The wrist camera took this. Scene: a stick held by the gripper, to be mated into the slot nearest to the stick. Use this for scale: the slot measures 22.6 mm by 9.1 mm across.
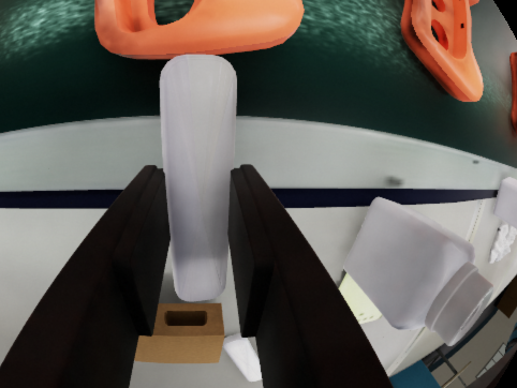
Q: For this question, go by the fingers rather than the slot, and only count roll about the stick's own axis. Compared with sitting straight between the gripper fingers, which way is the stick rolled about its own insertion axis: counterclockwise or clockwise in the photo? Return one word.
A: counterclockwise
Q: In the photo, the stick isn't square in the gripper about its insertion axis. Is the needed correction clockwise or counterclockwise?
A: Clockwise
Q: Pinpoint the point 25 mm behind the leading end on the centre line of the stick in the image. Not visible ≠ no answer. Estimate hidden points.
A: (199, 251)
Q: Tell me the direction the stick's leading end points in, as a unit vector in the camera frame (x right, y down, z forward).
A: [-0.01, 0.90, 0.44]
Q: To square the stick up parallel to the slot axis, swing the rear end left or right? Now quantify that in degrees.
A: 0°
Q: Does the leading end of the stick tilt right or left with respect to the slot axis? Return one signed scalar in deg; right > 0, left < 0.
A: 0
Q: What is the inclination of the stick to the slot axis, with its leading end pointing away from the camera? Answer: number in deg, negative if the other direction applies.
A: -7
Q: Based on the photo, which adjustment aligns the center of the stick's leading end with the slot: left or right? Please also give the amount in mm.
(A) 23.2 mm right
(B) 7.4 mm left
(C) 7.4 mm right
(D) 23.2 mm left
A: B
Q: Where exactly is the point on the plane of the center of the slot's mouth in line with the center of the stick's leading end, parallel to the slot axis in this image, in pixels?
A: (200, 325)
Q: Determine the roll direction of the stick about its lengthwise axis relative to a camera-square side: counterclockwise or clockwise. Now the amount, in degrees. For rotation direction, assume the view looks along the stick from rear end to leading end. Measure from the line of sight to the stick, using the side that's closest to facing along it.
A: 8° counterclockwise
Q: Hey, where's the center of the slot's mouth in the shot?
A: (185, 318)
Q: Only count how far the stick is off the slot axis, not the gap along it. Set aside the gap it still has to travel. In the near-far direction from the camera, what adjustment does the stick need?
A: Move it farther from the camera.
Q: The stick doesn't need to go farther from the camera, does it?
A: Yes, it does.
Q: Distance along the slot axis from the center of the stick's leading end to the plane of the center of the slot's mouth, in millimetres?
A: 29.3 mm
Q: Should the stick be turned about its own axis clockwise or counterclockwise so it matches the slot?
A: Clockwise
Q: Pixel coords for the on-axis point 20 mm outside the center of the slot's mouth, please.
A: (183, 299)
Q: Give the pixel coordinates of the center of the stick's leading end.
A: (200, 296)
